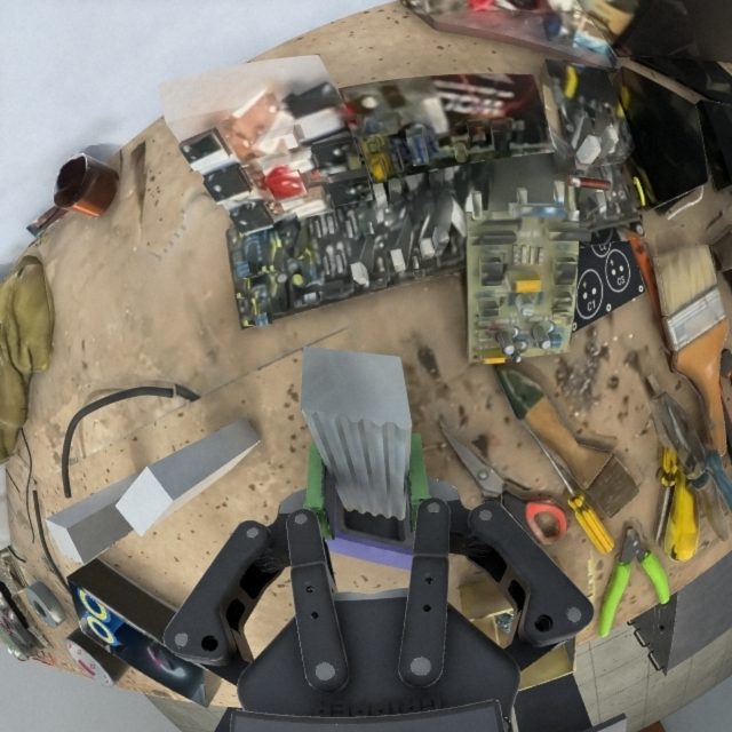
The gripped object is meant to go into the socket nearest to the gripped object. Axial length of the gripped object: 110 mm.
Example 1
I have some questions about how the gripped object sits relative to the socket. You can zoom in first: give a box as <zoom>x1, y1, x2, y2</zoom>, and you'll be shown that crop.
<zoom>210, 280, 540, 610</zoom>
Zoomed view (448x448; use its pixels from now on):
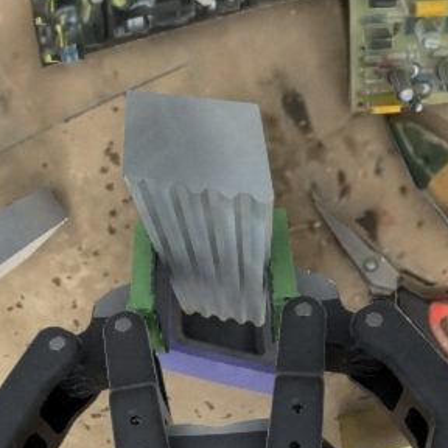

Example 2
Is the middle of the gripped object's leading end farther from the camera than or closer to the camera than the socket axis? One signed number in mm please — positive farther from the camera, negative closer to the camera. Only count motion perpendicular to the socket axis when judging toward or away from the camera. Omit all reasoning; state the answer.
9.3

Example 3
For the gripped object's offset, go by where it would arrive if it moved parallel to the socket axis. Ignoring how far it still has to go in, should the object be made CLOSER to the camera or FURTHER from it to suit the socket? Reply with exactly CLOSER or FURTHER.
CLOSER

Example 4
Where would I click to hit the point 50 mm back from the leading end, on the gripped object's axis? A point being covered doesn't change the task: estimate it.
[211, 243]

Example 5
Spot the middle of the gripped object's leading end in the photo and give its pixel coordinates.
[219, 289]

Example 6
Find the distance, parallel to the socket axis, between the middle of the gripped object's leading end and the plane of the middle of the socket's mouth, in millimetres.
7.3 mm

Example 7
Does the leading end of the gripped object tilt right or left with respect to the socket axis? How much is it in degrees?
right, 7 degrees

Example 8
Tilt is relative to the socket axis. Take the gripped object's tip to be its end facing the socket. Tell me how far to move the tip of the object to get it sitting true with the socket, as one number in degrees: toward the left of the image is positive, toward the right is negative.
7°

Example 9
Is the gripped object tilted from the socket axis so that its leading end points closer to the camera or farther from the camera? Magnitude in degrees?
farther, 15 degrees

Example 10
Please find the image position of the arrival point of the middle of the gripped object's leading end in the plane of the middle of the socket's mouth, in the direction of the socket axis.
[217, 297]

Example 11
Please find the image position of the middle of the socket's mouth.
[220, 316]

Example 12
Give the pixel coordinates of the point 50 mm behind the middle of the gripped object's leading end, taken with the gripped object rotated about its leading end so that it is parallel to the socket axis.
[236, 215]

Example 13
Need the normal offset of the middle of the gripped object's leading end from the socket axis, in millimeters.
9.8 mm
